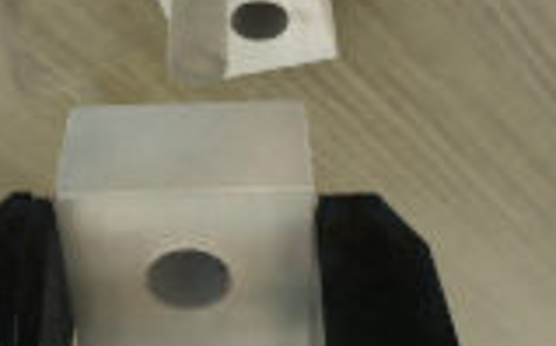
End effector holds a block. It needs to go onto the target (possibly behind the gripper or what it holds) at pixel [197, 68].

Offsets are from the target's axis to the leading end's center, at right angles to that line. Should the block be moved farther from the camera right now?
No
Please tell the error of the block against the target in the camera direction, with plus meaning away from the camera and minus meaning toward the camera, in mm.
+4.0 mm
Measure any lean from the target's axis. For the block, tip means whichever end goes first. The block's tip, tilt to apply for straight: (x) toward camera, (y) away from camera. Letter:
x
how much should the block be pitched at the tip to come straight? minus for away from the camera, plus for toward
+11°
